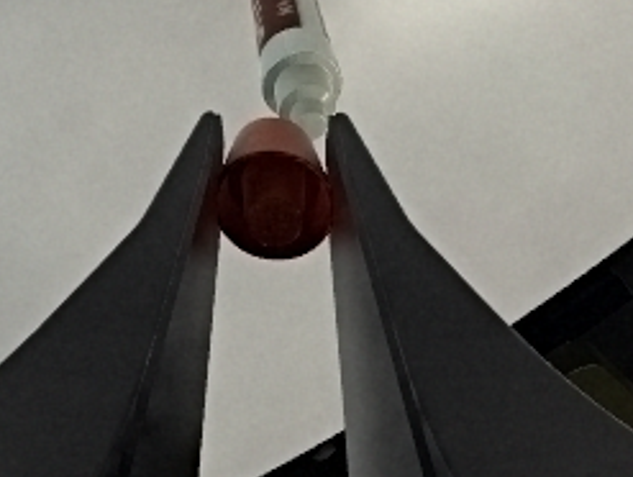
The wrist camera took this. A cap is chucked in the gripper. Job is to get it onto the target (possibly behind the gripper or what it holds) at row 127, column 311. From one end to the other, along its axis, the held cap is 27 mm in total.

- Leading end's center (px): (274, 155)
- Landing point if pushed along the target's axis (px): (265, 110)
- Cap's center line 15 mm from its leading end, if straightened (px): (285, 209)
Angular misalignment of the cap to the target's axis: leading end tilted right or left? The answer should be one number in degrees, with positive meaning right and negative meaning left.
7
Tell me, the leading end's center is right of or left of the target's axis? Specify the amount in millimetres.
8 mm left
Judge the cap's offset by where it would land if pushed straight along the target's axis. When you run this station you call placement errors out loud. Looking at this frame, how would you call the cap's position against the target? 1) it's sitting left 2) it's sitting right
1
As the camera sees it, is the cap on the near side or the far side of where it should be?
the near side
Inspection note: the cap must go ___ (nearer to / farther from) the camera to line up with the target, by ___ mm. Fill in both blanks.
Farther from, 6 mm
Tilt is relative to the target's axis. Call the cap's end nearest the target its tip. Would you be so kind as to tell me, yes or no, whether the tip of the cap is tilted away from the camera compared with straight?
Yes
